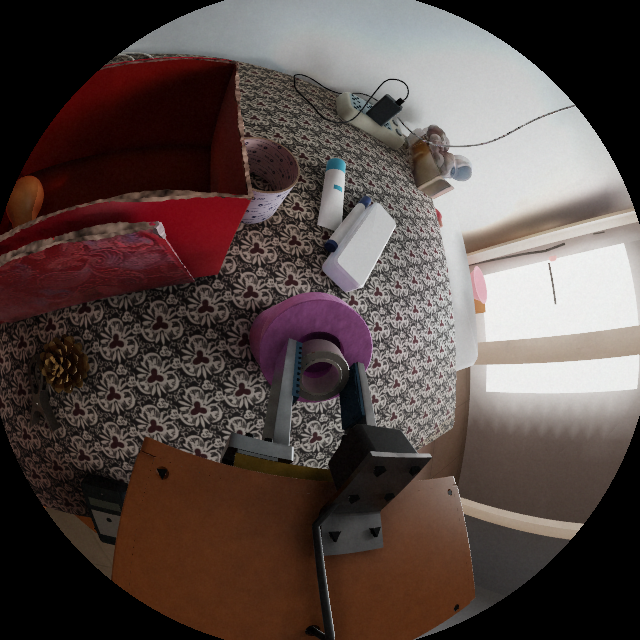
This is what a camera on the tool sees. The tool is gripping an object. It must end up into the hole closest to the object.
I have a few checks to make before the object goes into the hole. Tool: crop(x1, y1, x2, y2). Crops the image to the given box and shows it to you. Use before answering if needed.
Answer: crop(250, 310, 370, 430)
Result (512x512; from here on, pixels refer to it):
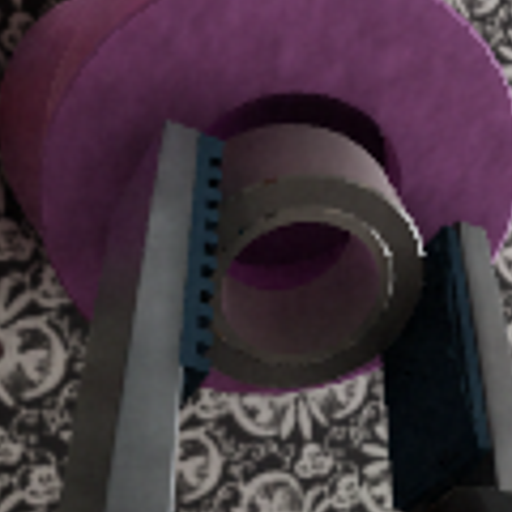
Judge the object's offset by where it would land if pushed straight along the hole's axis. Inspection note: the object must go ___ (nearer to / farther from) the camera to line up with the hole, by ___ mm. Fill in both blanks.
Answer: Nearer to, 2 mm
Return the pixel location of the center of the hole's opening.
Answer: x=289, y=200
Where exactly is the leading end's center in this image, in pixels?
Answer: x=281, y=230
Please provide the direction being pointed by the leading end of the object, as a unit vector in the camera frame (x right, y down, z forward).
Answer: [-0.18, -0.32, 0.93]
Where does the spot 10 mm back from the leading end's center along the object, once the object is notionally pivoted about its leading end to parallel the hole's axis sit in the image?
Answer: x=291, y=260
